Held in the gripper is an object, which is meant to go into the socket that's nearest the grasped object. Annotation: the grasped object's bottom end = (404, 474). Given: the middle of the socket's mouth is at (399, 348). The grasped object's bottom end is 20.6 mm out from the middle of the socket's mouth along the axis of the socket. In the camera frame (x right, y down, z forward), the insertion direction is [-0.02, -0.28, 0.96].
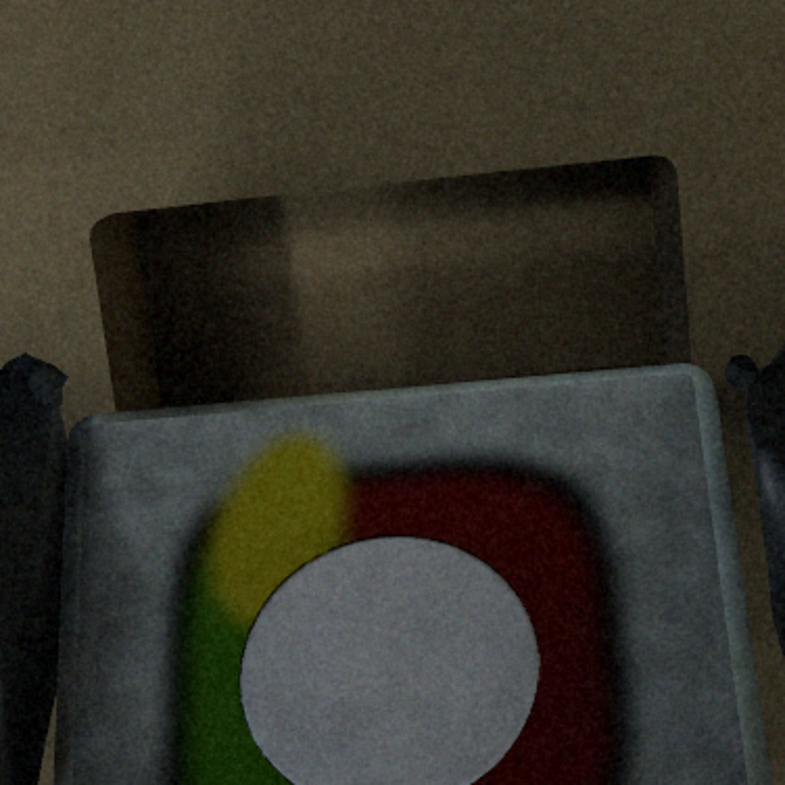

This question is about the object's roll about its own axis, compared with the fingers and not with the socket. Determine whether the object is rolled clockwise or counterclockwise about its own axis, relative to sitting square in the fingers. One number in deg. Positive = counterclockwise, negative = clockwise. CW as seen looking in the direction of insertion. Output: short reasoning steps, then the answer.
Across its leading end, its midline runs from (100, 499) to (711, 448)
Square in the fingers, that would run from (97, 490) to (710, 457)
So it's rolled about 3° counterclockwise
So: 3

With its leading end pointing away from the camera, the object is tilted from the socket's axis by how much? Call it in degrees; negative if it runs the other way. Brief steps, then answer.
If it were straight, the object would be seen about 25° from end-on
It's seen about 59° from end-on
Its rear end leans 59 - 25 = 34° away from the camera, so its leading end points toward the camera
So: -34
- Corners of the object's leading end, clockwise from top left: (64, 406), (711, 351), (710, 535), (132, 582)
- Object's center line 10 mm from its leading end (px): (410, 622)
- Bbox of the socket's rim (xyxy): [85, 153, 700, 536]
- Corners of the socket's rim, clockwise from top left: (85, 214), (675, 153), (700, 478), (134, 536)
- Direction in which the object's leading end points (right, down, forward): [-0.04, -0.77, 0.64]
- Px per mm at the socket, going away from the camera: 13.4
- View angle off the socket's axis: 22°
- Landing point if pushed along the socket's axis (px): (401, 347)
